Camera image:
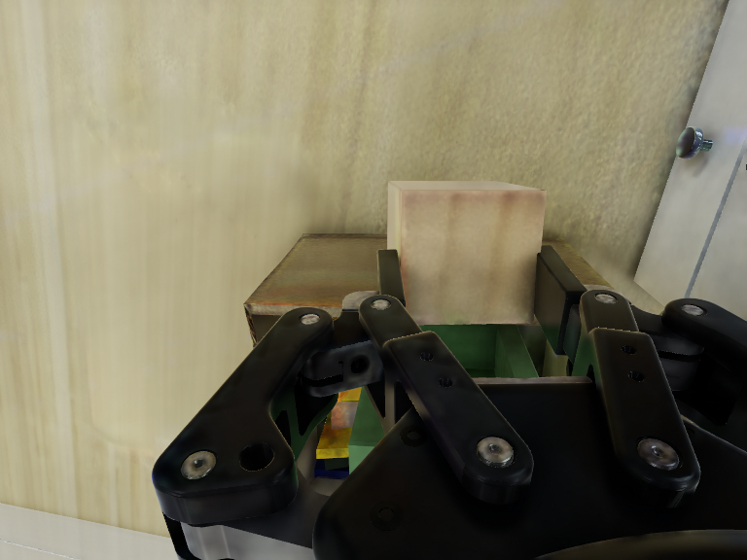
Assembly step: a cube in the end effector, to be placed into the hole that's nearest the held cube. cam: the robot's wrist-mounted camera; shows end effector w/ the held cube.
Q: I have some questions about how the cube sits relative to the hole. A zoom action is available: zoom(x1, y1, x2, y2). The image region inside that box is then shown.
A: zoom(270, 120, 610, 460)
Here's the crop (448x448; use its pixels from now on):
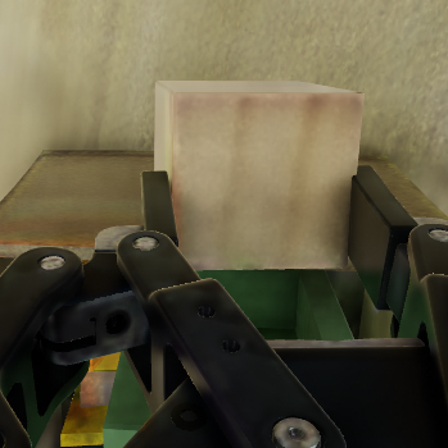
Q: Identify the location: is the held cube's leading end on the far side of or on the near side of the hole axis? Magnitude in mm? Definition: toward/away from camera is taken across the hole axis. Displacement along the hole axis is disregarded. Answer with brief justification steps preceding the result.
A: Leading end at (238, 240), hole at (236, 304)
Gap along the axis ≈ 27.7 mm
Pushed straight in, it lands at (235, 321)
Its miss has a component of 17.2 px to the near side
Scale that way ≈ 1.48 px/mm
Offset = 17.2 / 1.48 = 11.6 mm
Answer: 11.6 mm to the near side
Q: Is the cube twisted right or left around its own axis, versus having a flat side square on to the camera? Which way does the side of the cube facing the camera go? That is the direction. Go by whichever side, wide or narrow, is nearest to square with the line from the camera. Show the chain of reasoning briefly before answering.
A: Across its leading end, its midline runs from (160, 241) to (316, 239)
Square to the camera, that would run from (160, 236) to (320, 245)
So it's rolled about 13° right
Answer: Right
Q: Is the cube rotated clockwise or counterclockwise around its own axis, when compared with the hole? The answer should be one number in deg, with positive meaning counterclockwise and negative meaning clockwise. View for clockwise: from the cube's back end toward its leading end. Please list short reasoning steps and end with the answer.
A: Across its leading end, its midline runs from (160, 241) to (316, 239)
Matched to the hole, that would run from (160, 237) to (319, 243)
So it's rolled about 9° counterclockwise
Answer: +9
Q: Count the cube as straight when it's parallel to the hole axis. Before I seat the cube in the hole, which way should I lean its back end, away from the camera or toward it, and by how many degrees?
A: Toward the camera, by 5 degrees.
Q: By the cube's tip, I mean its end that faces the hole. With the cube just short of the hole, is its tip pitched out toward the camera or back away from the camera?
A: Out toward the camera
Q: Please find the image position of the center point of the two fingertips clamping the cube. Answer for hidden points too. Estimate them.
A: (253, 195)
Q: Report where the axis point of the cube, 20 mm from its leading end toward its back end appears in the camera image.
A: (242, 176)
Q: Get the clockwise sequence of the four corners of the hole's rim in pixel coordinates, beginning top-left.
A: (167, 268), (299, 272), (325, 350), (157, 342)
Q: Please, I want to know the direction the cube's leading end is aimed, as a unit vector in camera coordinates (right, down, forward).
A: [0.00, 0.97, 0.26]
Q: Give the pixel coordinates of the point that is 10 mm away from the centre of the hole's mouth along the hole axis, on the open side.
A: (237, 277)
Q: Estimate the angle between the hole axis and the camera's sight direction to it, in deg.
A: 62
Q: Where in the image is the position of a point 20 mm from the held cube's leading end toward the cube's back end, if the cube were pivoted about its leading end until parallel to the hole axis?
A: (241, 177)
